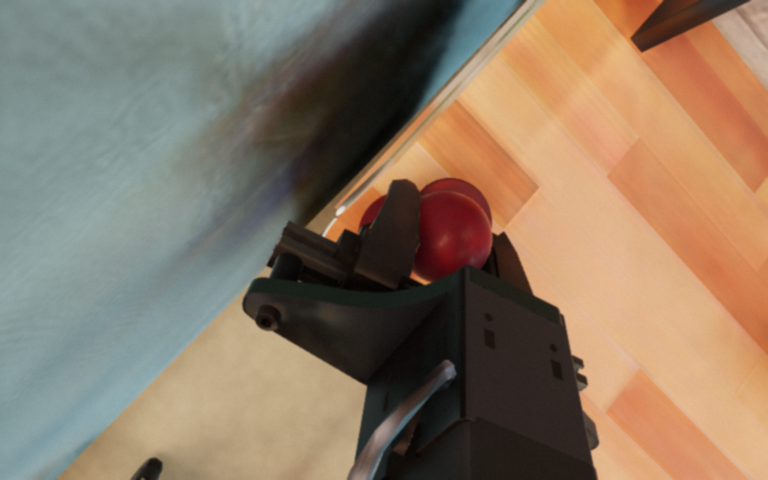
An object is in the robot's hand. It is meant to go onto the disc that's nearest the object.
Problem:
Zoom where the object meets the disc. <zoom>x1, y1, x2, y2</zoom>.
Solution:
<zoom>250, 50, 550, 350</zoom>
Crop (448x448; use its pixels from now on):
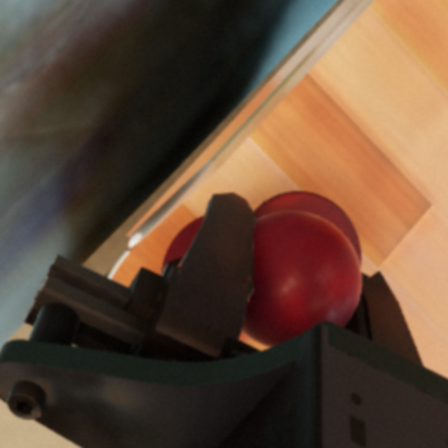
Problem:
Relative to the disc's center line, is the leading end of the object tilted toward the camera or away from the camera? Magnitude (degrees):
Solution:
0 degrees
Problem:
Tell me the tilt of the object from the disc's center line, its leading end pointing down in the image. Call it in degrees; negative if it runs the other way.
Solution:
0
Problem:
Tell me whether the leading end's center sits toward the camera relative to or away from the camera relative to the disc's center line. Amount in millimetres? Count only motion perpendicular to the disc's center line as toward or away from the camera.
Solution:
23.5 mm toward
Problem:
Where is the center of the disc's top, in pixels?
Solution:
(301, 257)
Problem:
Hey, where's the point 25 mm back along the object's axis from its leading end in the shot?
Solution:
(251, 279)
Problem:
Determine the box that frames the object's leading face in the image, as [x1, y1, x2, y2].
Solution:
[160, 211, 289, 345]
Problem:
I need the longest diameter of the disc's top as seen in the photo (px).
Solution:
133
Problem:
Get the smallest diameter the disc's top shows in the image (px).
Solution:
126
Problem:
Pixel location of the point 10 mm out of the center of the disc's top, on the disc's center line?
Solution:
(313, 257)
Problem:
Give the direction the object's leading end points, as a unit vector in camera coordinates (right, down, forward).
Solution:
[-0.23, -0.02, 0.97]
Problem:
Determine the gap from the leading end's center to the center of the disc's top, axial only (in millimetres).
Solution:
0.9
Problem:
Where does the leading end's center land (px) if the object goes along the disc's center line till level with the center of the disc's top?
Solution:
(225, 278)
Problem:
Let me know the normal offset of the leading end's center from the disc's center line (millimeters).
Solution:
24.3
